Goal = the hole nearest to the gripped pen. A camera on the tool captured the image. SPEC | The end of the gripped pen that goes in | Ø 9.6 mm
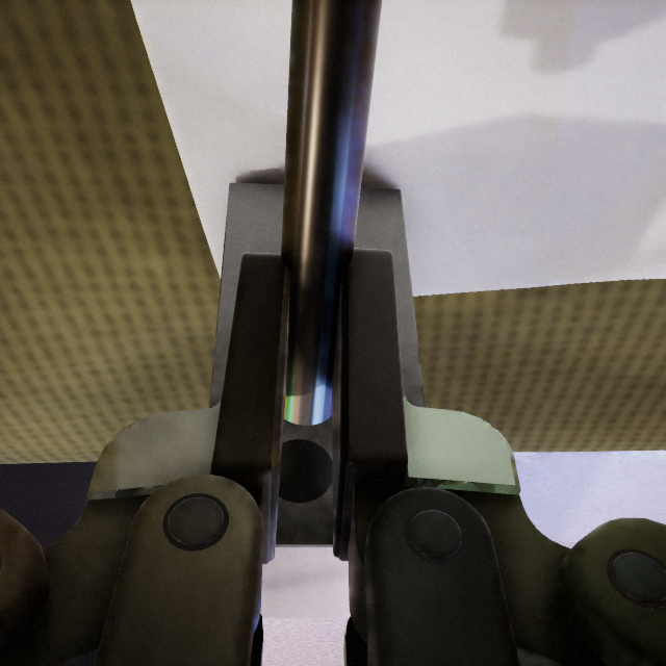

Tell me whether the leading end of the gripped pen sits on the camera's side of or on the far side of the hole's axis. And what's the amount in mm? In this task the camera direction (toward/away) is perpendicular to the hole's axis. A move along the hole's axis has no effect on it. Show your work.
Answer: Leading end at (304,407), hole at (299,470)
Gap along the axis ≈ 15.3 mm
Pushed straight in, it lands at (301,451)
Its miss has a component of 18.5 px away from the camera
Scale that way ≈ 5.24 px/mm
Offset = 18.5 / 5.24 = 3.5 mm
Answer: far side, 3.5 mm
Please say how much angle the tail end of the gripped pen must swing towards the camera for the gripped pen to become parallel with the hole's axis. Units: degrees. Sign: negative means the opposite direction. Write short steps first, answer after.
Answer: If it were straight, the gripped pen would be seen about 31° from end-on
It's seen about 46° from end-on
Its tail end leans 46 - 31 = 15° away from the camera, so its leading end points towards the camera
Answer: 15
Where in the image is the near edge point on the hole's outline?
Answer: (296,502)
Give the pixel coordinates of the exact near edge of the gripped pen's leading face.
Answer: (303,429)
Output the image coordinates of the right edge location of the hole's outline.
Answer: (334,472)
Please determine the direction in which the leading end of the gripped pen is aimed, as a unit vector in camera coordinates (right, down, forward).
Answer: [-0.08, 0.78, 0.62]
